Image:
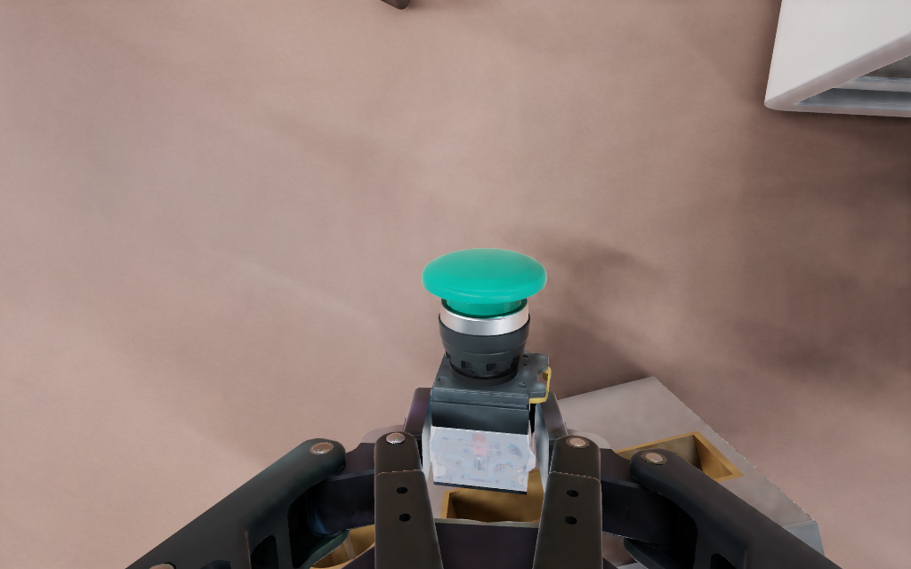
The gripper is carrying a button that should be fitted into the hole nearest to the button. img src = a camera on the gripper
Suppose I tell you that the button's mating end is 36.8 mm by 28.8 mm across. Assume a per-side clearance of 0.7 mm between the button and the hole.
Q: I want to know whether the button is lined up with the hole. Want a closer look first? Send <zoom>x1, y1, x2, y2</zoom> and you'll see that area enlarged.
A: <zoom>220, 109, 680, 569</zoom>
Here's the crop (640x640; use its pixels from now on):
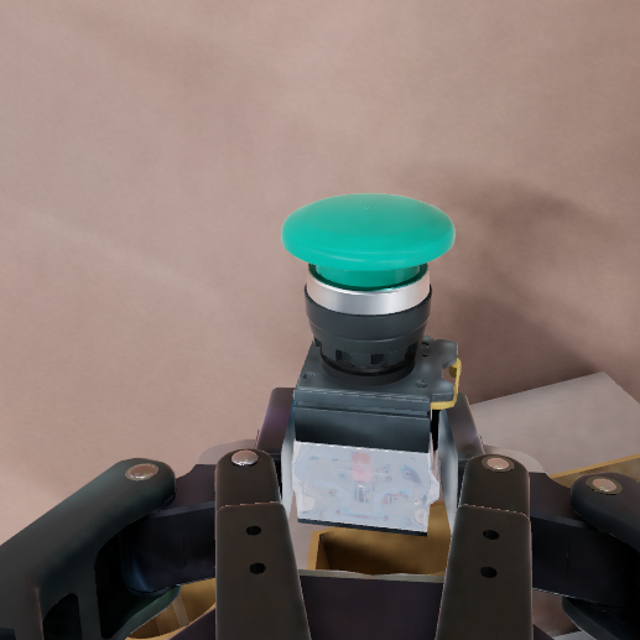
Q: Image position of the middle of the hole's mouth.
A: (385, 548)
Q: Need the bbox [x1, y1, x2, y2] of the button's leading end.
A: [297, 451, 430, 541]
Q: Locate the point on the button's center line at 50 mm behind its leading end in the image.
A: (367, 327)
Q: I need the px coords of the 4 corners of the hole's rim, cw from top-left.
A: (319, 533), (448, 503), (463, 566), (311, 601)
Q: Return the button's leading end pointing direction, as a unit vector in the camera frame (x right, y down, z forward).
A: [0.02, 0.93, 0.38]
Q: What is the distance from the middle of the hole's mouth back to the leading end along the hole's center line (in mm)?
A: 15 mm
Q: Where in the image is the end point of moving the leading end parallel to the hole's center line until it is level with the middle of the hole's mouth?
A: (382, 543)
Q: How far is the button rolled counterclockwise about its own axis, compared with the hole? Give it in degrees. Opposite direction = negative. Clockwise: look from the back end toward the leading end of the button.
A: -8.7
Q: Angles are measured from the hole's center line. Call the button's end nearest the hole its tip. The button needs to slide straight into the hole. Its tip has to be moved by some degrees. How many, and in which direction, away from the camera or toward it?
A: 17.3 degrees, toward the camera.
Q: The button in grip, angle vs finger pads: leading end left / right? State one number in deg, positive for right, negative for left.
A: 1.1
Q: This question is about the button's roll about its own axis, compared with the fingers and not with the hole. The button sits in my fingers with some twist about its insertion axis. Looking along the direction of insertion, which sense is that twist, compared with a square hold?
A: Clockwise
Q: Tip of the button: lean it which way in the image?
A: Right
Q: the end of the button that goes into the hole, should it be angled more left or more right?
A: right
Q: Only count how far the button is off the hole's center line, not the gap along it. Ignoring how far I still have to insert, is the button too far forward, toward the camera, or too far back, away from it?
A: It's too far back.
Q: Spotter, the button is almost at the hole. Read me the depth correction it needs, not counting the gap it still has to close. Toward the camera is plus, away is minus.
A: +3 mm
